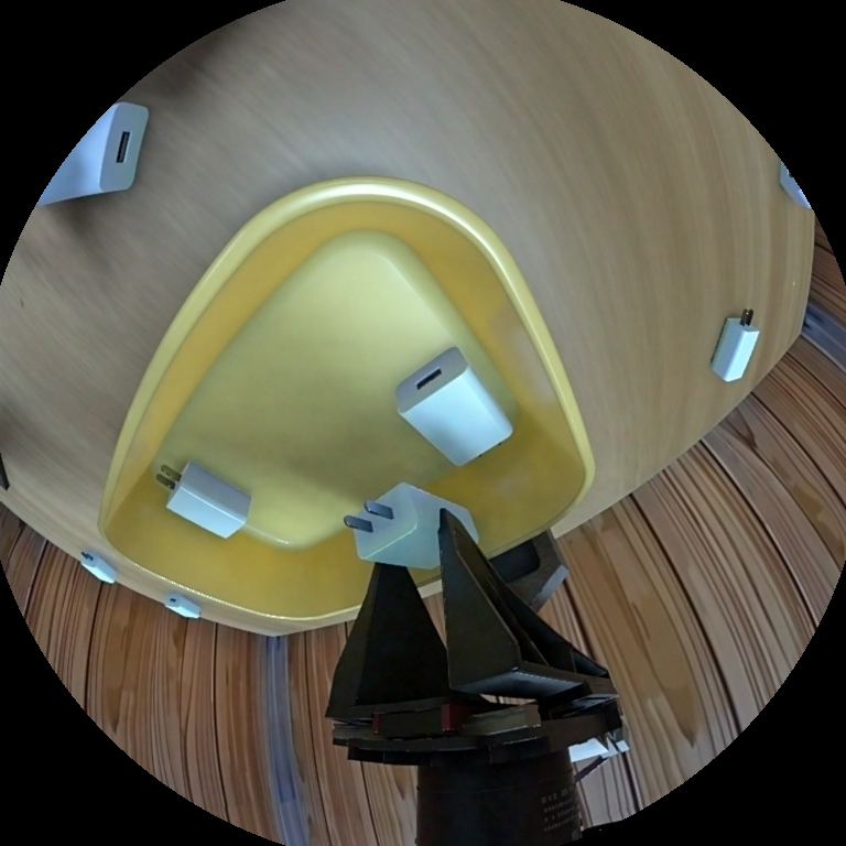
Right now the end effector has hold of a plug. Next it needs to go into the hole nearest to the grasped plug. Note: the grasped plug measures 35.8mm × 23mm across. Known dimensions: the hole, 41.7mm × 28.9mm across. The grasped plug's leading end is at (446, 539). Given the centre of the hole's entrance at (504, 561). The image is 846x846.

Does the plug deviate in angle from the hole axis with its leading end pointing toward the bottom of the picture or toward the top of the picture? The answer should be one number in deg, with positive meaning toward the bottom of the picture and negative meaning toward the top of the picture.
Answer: -8

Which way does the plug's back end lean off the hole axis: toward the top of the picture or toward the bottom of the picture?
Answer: Down

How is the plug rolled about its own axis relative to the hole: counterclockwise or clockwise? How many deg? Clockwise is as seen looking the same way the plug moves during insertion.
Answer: 2° counterclockwise

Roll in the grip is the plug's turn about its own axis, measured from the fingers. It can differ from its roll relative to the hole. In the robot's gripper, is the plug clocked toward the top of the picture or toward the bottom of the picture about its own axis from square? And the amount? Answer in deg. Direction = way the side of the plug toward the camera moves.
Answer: 0°

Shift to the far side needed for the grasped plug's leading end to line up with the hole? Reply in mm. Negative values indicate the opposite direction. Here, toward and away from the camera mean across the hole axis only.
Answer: -15.4

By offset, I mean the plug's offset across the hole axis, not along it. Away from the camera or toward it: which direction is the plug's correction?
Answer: Toward the camera.
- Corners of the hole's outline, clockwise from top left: (470, 555), (526, 527), (543, 567), (481, 594)
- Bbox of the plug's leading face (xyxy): [416, 504, 481, 571]
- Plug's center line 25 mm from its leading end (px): (416, 531)
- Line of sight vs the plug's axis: 36°
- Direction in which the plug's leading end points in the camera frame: [0.62, 0.42, 0.66]
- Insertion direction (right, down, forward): [0.57, 0.55, 0.61]
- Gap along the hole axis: 44.9 mm
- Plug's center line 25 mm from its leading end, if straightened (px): (419, 524)
